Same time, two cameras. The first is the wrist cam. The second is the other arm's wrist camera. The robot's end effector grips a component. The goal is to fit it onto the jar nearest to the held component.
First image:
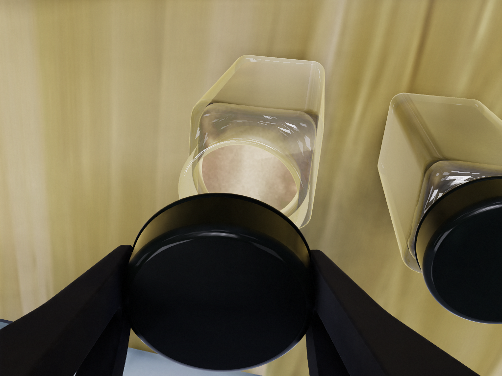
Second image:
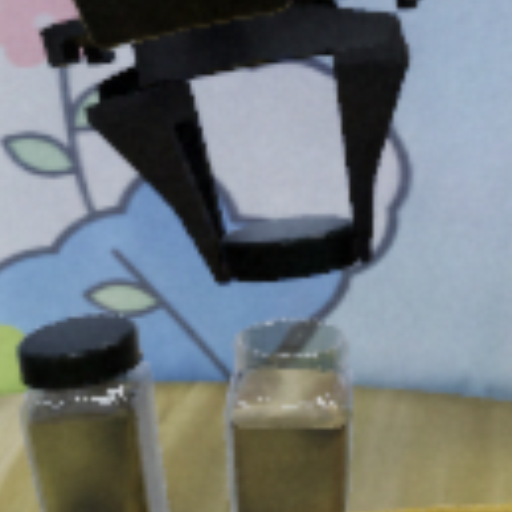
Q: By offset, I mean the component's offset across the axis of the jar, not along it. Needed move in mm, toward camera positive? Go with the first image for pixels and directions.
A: 6.7 mm
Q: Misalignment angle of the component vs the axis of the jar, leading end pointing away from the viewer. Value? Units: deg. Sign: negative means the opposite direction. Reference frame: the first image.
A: -1
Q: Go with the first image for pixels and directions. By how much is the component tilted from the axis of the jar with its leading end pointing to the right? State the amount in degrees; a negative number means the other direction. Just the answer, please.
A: -8
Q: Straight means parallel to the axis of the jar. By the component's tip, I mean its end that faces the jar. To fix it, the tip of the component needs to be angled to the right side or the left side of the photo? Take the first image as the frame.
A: It needs to be angled to the right side.
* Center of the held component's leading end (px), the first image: [222, 269]
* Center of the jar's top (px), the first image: [242, 198]
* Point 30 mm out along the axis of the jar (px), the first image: [221, 259]
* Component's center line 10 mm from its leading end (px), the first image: [218, 298]
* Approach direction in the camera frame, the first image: [0.14, -0.43, 0.89]
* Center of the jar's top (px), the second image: [290, 336]
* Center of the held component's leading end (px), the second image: [292, 264]
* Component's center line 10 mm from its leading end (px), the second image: [288, 237]
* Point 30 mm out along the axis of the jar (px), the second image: [288, 256]
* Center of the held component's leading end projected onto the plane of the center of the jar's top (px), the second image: [293, 329]
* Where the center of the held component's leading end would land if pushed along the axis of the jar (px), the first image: [238, 218]
